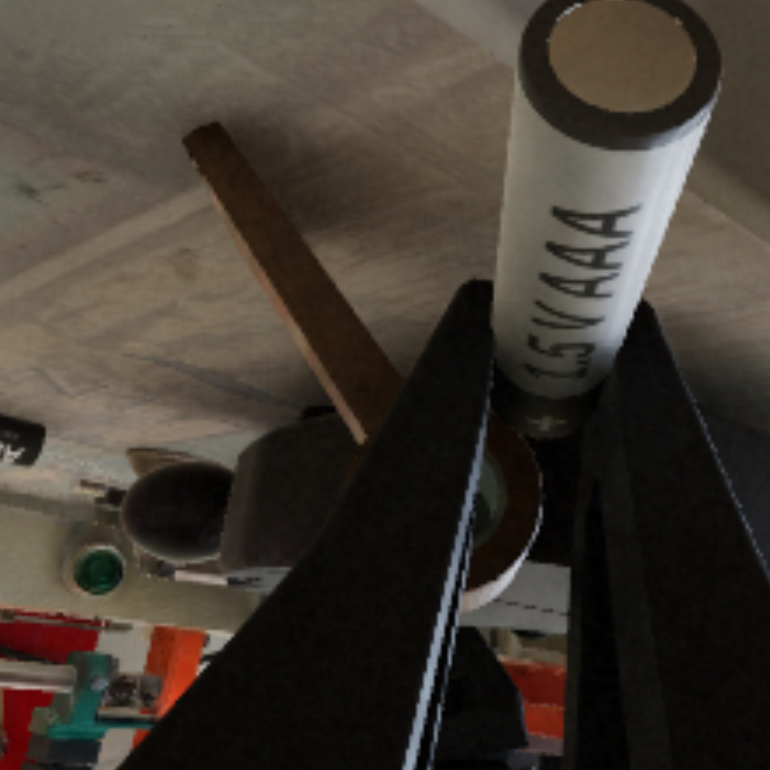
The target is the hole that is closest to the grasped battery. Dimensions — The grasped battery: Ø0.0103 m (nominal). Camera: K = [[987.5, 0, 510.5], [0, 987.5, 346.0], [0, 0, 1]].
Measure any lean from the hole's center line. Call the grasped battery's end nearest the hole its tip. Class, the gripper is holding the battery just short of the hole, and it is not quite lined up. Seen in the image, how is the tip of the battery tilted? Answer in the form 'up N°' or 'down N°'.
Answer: down 7°
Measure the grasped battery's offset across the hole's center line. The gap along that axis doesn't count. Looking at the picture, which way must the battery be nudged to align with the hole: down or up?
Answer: Down
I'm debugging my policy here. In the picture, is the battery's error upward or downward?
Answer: Upward
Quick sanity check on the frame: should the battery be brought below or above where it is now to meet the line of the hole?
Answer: Below
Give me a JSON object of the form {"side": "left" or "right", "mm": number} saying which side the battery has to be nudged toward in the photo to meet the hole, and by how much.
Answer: {"side": "left", "mm": 9}
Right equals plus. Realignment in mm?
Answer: -9 mm
